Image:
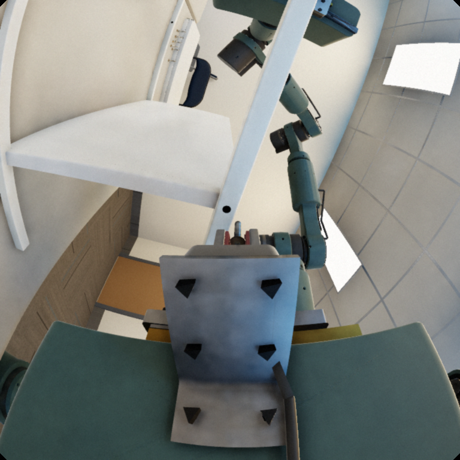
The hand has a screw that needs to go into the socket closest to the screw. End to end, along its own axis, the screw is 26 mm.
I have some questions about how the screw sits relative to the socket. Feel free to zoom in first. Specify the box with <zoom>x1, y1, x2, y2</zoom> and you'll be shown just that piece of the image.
<zoom>190, 190, 290, 290</zoom>
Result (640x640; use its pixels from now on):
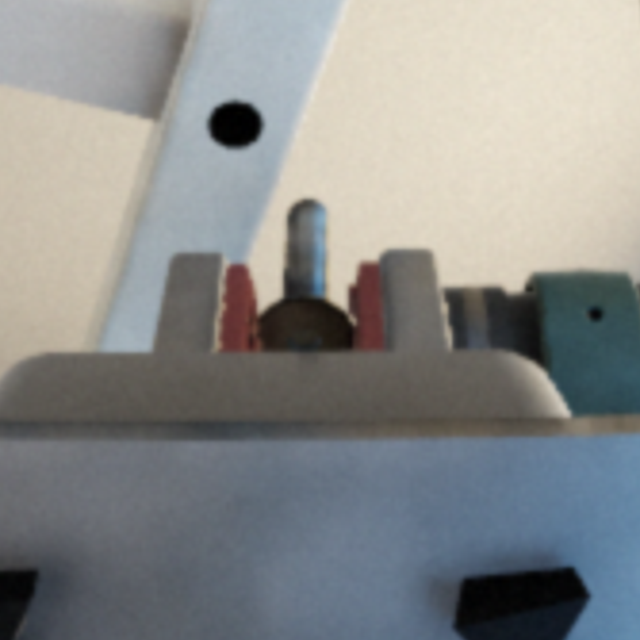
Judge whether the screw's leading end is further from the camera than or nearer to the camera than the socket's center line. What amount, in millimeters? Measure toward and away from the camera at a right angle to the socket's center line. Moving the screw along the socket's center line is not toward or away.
further, 8.3 mm
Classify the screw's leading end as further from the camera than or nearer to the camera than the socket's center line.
further
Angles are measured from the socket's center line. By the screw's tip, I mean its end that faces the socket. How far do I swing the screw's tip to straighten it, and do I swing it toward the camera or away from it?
5°, toward the camera
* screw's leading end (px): [308, 214]
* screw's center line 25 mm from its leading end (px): [304, 338]
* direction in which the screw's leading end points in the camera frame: [0.05, -0.51, 0.86]
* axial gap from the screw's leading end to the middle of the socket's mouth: 6.9 mm
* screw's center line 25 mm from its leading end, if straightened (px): [320, 355]
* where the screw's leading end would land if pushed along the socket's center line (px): [305, 181]
